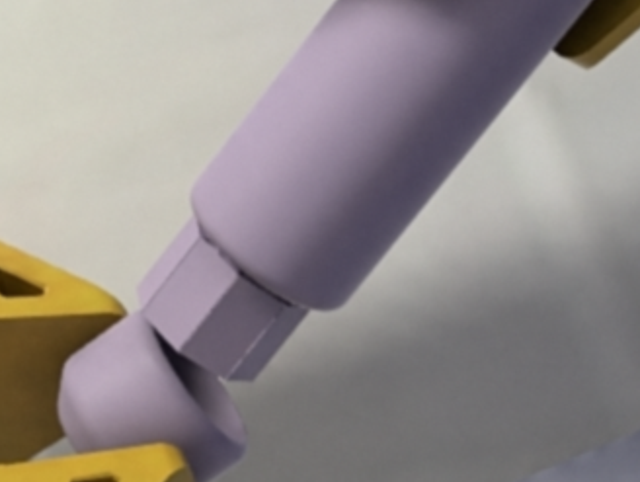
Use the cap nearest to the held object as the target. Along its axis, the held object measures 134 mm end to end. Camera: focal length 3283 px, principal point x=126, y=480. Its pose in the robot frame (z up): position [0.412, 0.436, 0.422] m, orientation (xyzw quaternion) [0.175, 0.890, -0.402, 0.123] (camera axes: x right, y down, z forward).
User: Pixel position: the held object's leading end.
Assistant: x=194, y=334
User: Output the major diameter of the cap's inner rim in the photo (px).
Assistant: 157 px
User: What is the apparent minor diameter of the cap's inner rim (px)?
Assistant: 33 px
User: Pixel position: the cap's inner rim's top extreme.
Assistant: x=153, y=314
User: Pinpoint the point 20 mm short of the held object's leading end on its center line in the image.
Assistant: x=301, y=199
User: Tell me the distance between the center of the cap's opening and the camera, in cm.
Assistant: 38.4 cm
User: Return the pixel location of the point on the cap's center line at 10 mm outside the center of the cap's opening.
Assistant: x=267, y=330
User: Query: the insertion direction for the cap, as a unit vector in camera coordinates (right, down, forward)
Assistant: [-0.79, 0.56, 0.25]
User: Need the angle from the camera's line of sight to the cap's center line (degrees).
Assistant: 78°
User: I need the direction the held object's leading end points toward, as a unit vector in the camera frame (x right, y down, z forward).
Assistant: [-0.58, 0.73, 0.36]
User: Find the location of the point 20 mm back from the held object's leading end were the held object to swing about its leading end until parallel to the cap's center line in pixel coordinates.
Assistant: x=338, y=232
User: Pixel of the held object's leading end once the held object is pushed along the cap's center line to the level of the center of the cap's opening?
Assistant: x=158, y=360
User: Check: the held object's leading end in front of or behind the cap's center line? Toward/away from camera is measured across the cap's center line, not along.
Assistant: in front
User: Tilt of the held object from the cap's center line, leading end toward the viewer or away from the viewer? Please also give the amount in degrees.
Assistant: away, 7°
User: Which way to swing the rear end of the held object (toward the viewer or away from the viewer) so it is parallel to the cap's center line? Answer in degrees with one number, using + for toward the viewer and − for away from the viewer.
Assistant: -7
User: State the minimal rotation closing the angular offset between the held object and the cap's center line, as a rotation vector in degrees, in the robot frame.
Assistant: [-1, -17, -4]
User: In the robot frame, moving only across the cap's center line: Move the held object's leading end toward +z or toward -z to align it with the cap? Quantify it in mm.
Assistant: -z, 10.4 mm
